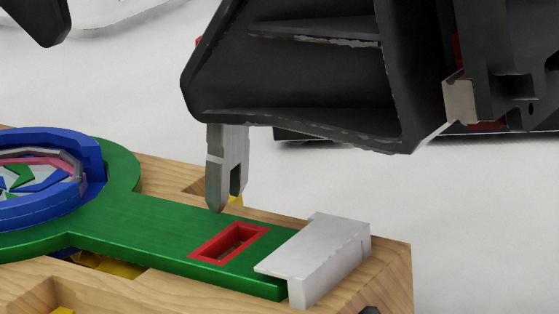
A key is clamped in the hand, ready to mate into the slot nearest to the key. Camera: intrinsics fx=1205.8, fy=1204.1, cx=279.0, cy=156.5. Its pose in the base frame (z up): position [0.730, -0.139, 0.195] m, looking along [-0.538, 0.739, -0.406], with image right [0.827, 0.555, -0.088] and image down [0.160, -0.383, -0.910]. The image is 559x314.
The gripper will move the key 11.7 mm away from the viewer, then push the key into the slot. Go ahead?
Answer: Not yet. That move goes the wrong way. Tilt the key's top 7° to the left and 5° away from the viewer, pivoting on its lower end. Twist it 7° clockwise, as seen from its top. Move the key 11.7 mm toward the viewer. Then guide it straight in.

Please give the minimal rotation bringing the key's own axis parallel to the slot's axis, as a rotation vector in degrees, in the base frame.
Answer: [1, -9, 0]

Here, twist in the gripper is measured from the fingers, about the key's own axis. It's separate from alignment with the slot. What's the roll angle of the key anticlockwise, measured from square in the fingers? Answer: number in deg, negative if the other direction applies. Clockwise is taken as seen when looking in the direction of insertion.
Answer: 7

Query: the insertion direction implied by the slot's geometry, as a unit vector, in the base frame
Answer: [0.00, 0.00, -1.00]

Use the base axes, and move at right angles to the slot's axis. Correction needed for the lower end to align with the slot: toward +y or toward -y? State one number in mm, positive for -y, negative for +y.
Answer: 9.3

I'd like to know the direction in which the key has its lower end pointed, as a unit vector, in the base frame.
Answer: [-0.16, -0.01, -0.99]
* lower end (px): [226, 203]
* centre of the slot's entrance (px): [229, 242]
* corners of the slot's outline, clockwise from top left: [200, 254], [238, 226], [258, 230], [220, 259]
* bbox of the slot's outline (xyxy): [200, 226, 258, 259]
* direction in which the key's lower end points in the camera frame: [-0.05, 0.88, 0.48]
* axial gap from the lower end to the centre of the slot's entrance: 6.1 mm
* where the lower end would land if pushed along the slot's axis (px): [228, 222]
